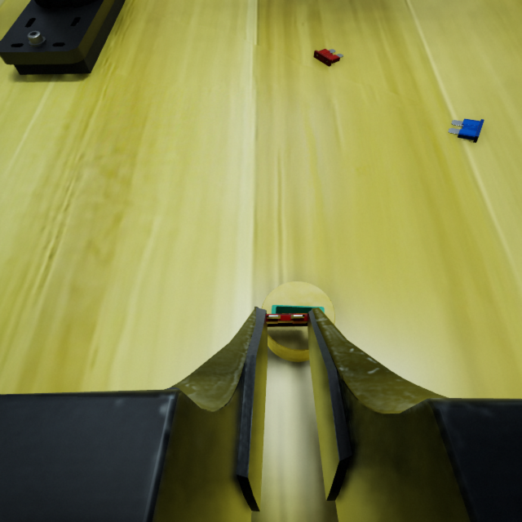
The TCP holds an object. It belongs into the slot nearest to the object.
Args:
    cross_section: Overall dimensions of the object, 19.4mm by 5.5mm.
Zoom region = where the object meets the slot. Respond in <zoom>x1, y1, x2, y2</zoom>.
<zoom>210, 240, 350, 380</zoom>
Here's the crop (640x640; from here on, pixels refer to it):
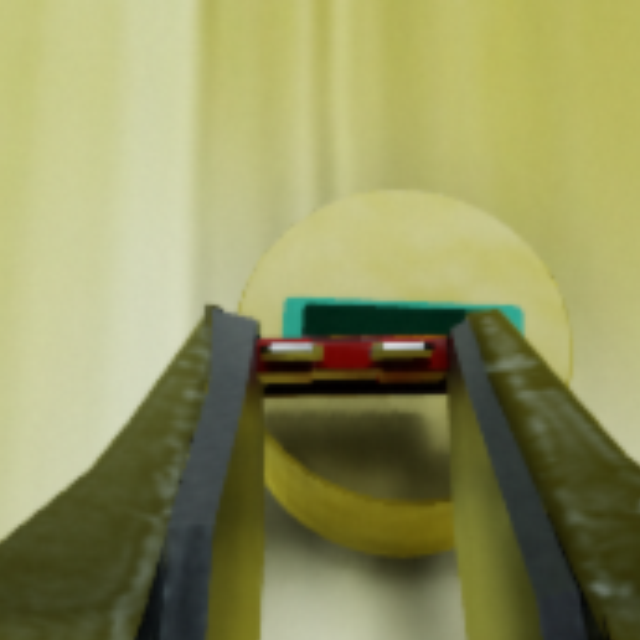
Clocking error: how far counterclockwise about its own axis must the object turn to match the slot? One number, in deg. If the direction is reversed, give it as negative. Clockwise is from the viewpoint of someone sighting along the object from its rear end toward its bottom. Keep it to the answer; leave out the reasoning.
-4
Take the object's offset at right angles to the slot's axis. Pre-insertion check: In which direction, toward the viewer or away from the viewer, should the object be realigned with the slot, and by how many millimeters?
Away from the viewer, 8 mm
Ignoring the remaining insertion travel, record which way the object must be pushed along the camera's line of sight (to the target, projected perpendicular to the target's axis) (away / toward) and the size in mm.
Away, 8 mm
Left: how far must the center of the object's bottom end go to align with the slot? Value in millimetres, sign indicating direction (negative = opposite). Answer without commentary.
-5
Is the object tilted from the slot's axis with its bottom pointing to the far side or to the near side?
Far side
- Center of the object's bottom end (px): x=344, y=367
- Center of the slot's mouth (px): x=402, y=337
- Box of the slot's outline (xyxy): [300, 302, 505, 373]
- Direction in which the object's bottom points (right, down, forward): [0.05, 0.25, 0.97]
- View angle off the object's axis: 5°
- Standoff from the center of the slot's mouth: 12 mm
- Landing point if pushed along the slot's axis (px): x=343, y=410
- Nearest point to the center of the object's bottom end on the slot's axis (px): x=407, y=290
